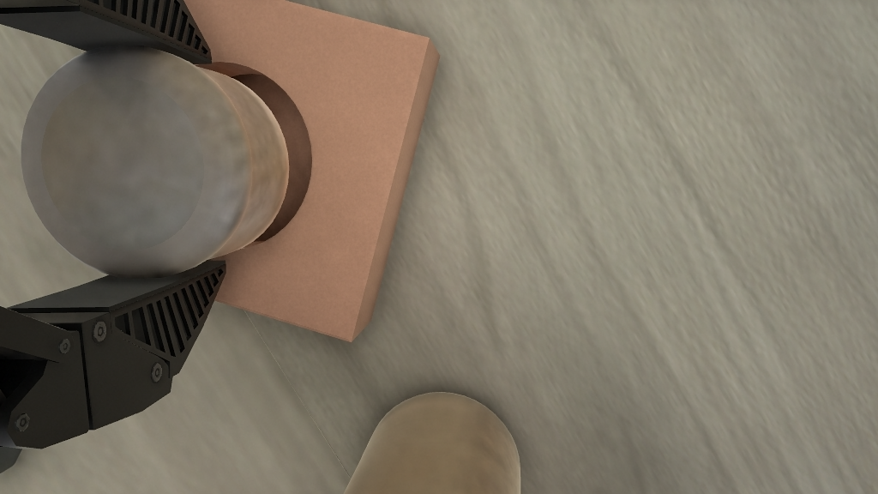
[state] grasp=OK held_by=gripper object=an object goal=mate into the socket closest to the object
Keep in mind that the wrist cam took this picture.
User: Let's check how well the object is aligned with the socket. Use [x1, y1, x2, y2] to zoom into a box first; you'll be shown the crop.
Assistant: [70, 0, 430, 360]
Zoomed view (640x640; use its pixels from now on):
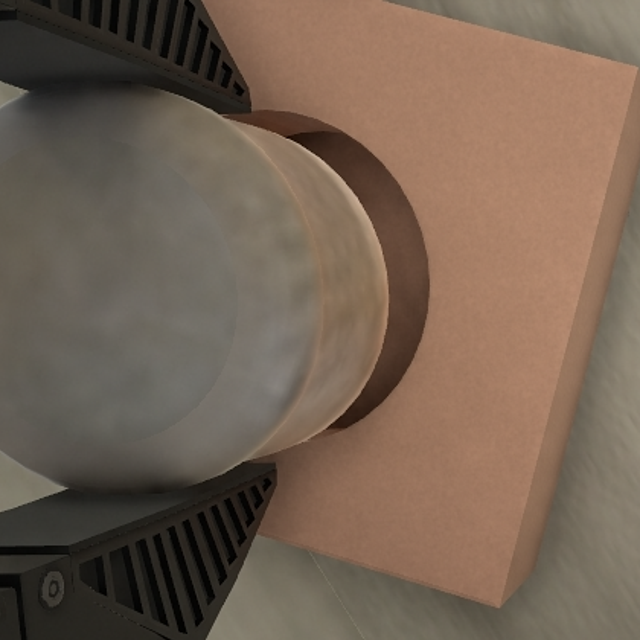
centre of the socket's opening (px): (269, 280)
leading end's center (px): (232, 293)
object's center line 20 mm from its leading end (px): (176, 293)
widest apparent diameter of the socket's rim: 337 px
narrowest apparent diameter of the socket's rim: 310 px
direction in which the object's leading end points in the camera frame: [0.10, -0.14, 0.99]
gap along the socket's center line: 7.6 mm
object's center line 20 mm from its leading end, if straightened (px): (173, 292)
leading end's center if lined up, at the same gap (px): (250, 279)
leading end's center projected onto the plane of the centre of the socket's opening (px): (251, 293)
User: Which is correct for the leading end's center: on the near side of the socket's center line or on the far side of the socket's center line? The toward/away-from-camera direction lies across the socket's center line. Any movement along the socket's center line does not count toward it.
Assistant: far side
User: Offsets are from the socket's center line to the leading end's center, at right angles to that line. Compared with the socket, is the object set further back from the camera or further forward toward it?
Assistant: Further back
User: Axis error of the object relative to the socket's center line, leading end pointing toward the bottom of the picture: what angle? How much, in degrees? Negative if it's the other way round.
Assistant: -1
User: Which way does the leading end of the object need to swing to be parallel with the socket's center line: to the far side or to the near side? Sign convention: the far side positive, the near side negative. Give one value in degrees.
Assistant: -1
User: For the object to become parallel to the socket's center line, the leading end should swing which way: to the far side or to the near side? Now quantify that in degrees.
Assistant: 1 degree to the near side
